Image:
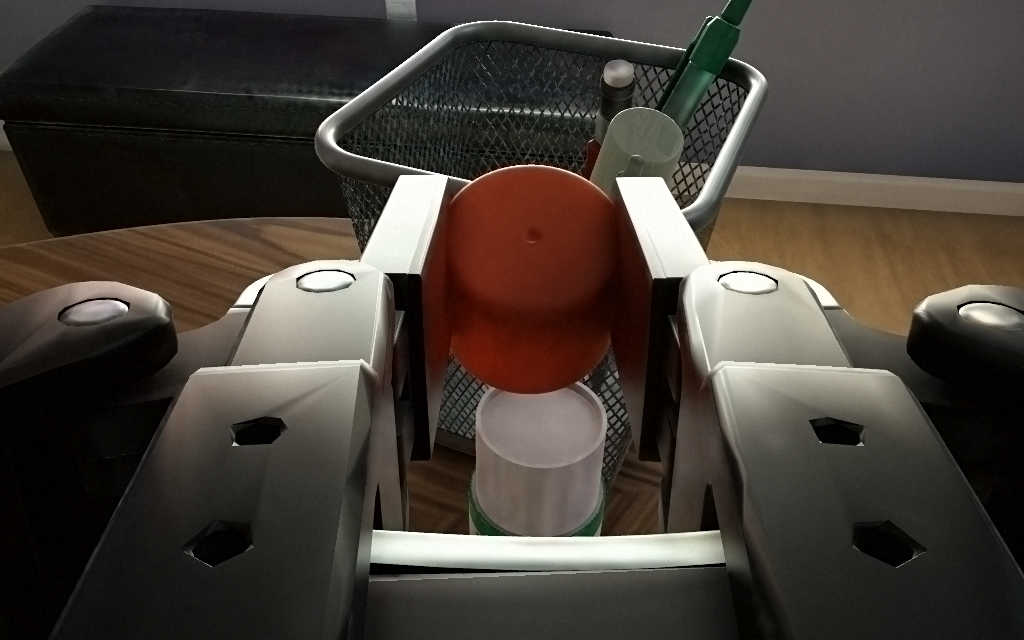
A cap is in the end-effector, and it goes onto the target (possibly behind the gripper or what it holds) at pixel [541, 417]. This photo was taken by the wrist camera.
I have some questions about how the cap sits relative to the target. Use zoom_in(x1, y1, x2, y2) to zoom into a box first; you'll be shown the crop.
zoom_in(300, 100, 780, 580)
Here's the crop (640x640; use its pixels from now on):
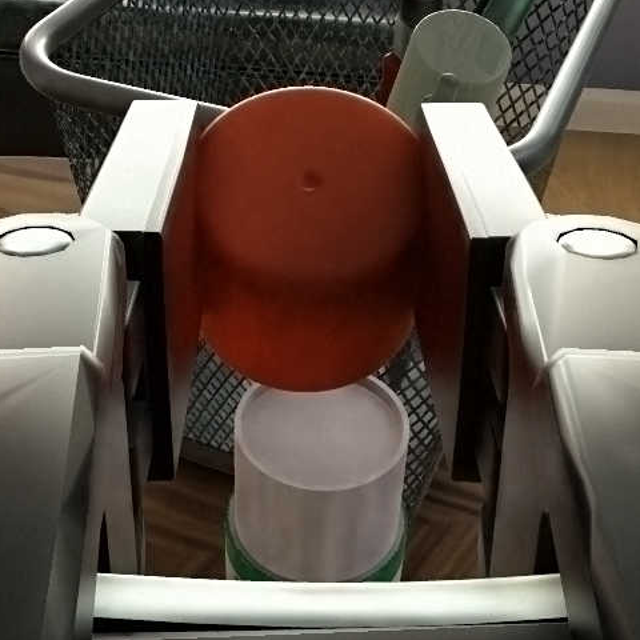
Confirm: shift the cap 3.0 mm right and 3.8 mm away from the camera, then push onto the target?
Not yet. Swing the cap's back end 20 deg away from the camera, pivoting on its bottom. Then make that move, and push it straight on.
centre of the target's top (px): (321, 422)
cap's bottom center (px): (304, 290)
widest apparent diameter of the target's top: 176 px
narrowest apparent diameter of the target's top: 128 px
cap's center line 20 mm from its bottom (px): (309, 189)
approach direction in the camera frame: [-0.02, 0.77, 0.64]
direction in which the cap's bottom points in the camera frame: [-0.01, 0.50, 0.87]
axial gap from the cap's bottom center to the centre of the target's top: 25.8 mm
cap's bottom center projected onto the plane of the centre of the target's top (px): (298, 442)
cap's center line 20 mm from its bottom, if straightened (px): (310, 142)
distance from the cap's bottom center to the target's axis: 4.8 mm
